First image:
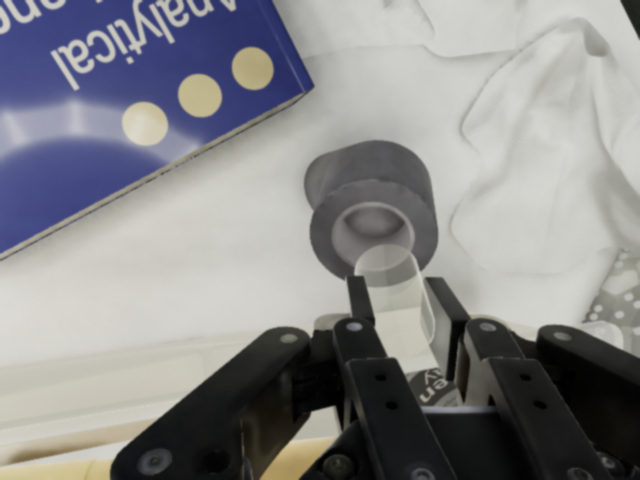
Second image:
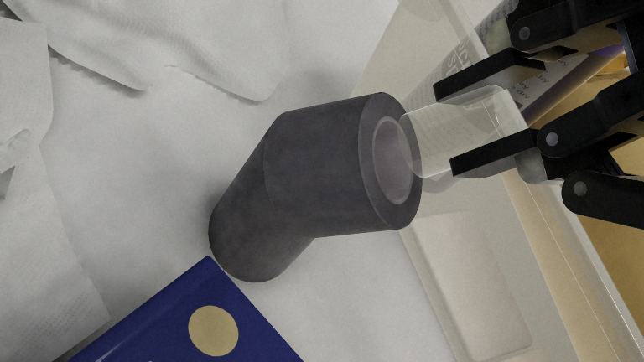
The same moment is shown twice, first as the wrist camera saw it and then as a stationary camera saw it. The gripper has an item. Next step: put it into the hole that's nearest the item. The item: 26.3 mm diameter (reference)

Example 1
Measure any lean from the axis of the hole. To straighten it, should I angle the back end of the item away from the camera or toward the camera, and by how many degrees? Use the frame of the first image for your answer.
Away from the camera, 3 degrees

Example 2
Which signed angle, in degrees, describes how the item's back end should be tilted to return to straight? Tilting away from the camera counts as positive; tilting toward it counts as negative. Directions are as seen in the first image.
+3°

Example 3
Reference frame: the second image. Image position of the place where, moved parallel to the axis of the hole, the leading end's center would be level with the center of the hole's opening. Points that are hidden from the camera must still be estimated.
[407, 147]

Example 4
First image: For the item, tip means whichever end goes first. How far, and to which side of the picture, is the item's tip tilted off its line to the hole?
8° to the left

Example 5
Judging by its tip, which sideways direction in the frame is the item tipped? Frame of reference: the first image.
Left

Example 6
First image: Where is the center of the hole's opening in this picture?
[372, 238]

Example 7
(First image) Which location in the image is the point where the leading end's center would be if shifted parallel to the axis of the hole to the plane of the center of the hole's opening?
[386, 266]

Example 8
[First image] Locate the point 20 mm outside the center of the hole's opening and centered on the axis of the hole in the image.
[370, 267]

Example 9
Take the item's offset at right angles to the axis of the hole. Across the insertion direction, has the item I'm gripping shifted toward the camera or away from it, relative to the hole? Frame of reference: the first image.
It has shifted away from the camera.

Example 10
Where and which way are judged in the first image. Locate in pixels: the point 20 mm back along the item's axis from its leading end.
[392, 300]

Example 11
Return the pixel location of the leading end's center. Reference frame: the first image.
[386, 271]

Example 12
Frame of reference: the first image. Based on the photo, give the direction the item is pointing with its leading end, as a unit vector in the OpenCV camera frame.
[0.00, -0.50, 0.86]

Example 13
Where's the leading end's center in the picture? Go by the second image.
[415, 145]

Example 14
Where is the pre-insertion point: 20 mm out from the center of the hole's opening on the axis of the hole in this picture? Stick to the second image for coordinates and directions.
[442, 152]

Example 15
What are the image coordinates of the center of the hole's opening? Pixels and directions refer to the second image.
[393, 160]

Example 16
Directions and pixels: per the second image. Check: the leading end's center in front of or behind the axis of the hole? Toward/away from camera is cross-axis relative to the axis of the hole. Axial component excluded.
behind

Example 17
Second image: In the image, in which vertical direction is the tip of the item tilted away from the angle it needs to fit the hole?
Down
